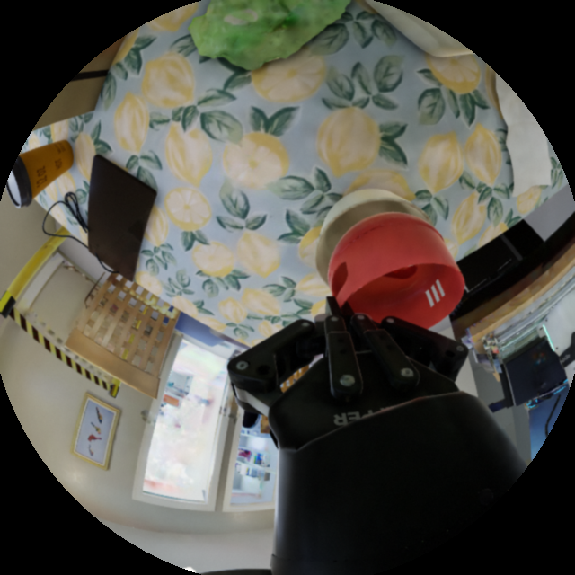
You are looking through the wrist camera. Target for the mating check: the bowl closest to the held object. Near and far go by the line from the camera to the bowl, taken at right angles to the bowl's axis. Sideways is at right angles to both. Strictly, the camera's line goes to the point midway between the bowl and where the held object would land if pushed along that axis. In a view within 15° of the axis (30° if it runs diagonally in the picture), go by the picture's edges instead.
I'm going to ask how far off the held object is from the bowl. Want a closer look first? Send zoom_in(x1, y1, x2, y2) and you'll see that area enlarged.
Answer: zoom_in(240, 70, 490, 320)
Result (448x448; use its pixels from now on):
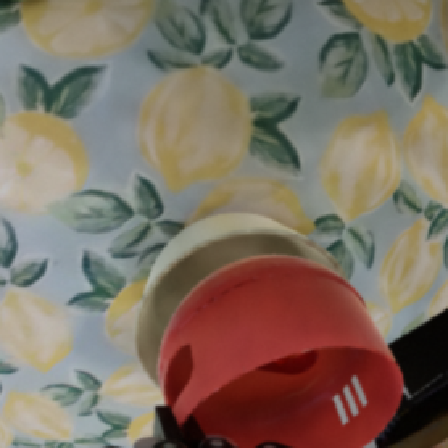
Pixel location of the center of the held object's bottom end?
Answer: (257, 333)
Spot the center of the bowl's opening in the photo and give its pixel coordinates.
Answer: (249, 337)
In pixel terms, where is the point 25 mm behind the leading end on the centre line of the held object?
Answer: (269, 365)
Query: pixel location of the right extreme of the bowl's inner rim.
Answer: (349, 299)
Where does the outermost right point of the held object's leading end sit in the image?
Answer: (339, 301)
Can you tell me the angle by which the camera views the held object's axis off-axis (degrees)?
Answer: 47°
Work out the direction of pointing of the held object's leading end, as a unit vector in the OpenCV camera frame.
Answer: [0.04, -0.78, 0.62]
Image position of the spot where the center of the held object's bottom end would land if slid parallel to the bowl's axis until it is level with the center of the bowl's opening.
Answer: (252, 320)
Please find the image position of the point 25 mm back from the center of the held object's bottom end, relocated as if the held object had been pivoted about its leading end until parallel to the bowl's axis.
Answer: (268, 363)
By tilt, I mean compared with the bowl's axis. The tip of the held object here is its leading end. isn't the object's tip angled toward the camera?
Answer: yes
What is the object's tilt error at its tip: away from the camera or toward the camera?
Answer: The tip is off by 5° toward the camera.
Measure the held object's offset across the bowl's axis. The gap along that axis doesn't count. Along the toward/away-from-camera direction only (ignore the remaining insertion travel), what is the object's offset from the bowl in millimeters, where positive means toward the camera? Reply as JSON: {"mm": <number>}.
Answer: {"mm": 12.4}
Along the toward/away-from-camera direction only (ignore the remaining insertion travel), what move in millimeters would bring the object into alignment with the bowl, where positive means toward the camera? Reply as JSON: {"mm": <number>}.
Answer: {"mm": -12.4}
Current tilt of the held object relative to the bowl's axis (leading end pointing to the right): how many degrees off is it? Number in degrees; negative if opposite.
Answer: 0
